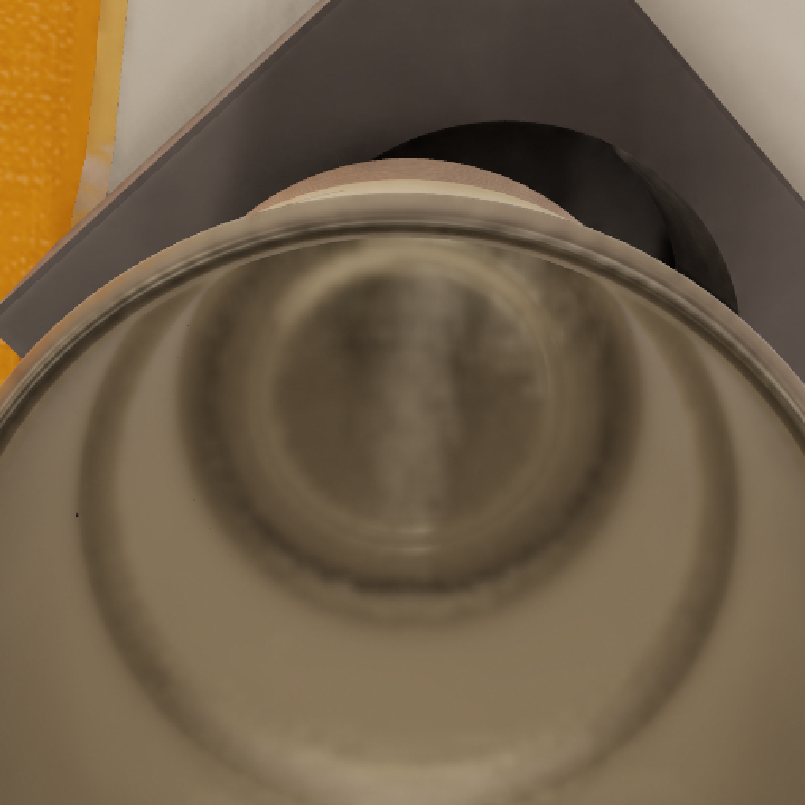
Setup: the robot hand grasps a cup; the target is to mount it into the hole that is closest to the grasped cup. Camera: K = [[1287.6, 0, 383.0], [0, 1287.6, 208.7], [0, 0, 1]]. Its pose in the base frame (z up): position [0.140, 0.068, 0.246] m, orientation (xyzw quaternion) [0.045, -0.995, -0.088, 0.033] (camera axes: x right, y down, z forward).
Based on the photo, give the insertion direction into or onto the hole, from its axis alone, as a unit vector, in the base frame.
[0.00, 0.00, -1.00]
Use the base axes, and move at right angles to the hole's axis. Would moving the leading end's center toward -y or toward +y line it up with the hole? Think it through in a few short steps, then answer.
Move to the right ≈ 14.2 mm, along [-0.90, -0.43, 0.00]
Move further from the camera ≈ 2.1 mm, along [-0.43, 0.90, 0.00]
y: 14.2 × -0.43 + 2.1 × 0.9 = -4.2 mm
=> -y
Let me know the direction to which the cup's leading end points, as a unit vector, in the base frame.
[-0.08, 0.03, -1.00]
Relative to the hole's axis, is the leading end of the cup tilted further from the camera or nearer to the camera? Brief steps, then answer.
If it were straight, the cup would be seen about 19° from end-on
It's seen about 16° from end-on
Its rear end leans 19 - 16 = 3° nearer to the camera, so its leading end points further from the camera
=> Further
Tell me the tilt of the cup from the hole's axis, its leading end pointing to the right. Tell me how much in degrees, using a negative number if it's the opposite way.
4
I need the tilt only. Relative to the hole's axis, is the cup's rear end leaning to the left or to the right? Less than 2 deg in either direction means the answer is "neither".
Left
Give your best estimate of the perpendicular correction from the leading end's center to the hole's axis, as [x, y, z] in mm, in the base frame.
[-13.7, -4.1, 0.0]
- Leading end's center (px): (407, 395)
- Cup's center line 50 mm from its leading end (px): (405, 528)
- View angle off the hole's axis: 19 deg
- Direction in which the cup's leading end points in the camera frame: [0.02, -0.14, 0.99]
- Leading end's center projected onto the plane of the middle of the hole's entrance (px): (405, 385)
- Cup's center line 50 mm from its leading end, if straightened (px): (444, 548)
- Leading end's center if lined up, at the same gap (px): (505, 374)
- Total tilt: 5 deg
